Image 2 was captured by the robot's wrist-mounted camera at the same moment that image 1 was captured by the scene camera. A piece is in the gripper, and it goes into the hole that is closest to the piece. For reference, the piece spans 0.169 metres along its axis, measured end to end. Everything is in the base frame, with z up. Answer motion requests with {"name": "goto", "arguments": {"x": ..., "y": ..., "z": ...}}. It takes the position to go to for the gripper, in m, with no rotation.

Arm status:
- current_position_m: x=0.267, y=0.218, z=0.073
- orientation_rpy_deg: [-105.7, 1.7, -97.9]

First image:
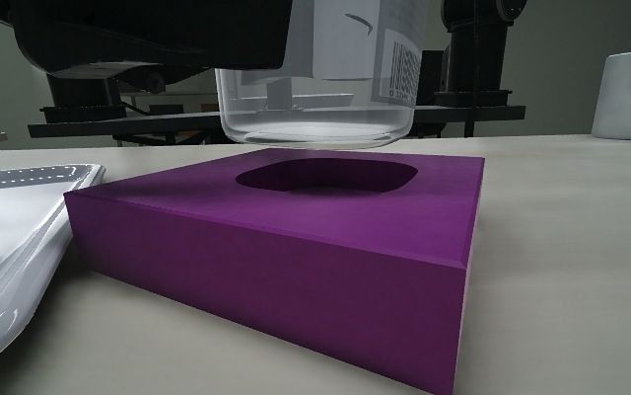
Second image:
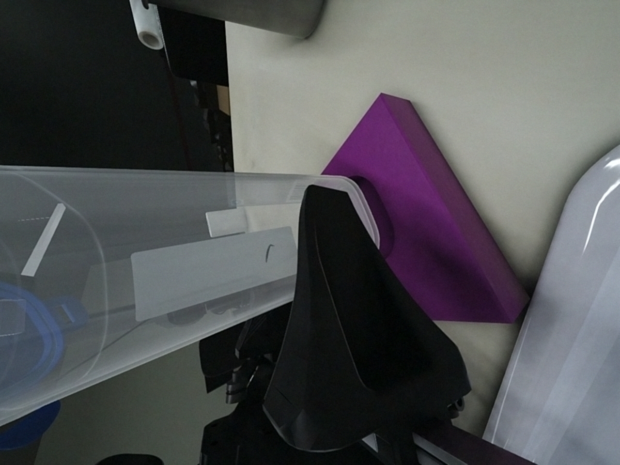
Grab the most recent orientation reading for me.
[-105.7, 1.7, -97.9]

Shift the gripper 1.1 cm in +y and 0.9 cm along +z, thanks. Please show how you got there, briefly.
Now at x=0.267, y=0.218, z=0.073
Move by x=0.000, y=0.011, z=0.009
x: 0.267 + 0.000 = 0.267
y: 0.218 + 0.011 = 0.229
z: 0.073 + 0.009 = 0.082
So: {"name": "goto", "arguments": {"x": 0.267, "y": 0.229, "z": 0.082}}
